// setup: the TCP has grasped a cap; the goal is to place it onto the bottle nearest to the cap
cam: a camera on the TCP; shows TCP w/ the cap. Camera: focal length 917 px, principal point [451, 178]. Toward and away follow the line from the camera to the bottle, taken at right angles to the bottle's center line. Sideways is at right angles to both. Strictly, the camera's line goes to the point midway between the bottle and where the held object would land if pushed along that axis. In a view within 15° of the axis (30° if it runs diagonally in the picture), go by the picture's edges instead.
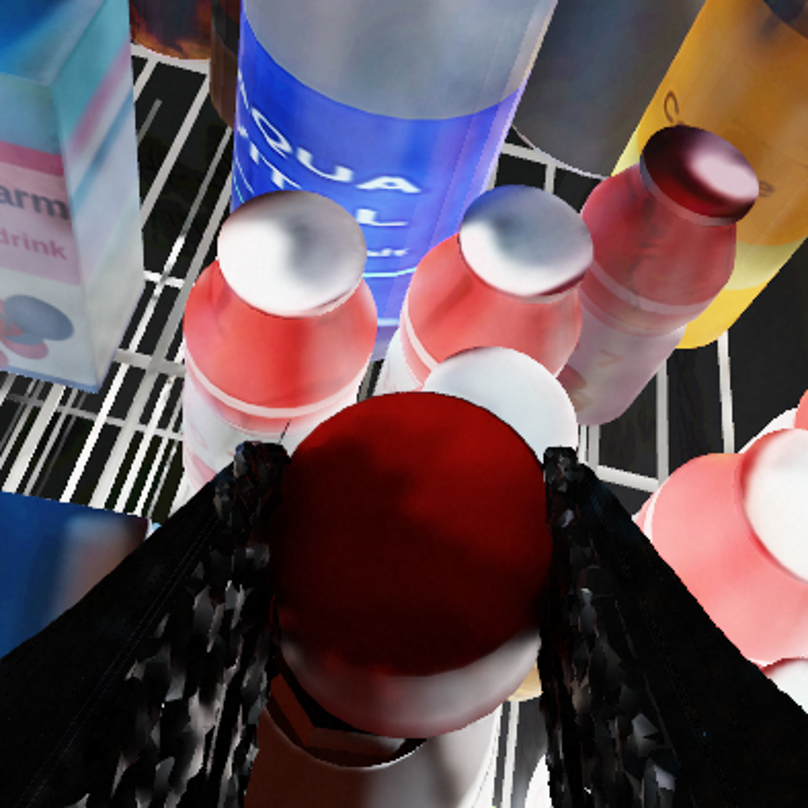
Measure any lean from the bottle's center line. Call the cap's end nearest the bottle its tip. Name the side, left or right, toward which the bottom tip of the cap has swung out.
right
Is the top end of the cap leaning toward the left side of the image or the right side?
Left side
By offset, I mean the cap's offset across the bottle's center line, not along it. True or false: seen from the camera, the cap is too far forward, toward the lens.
False
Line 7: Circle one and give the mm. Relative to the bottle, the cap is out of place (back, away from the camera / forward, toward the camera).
Back, away from the camera, 3.6 mm
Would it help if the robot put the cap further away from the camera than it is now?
No
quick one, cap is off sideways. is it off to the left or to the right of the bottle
to the right
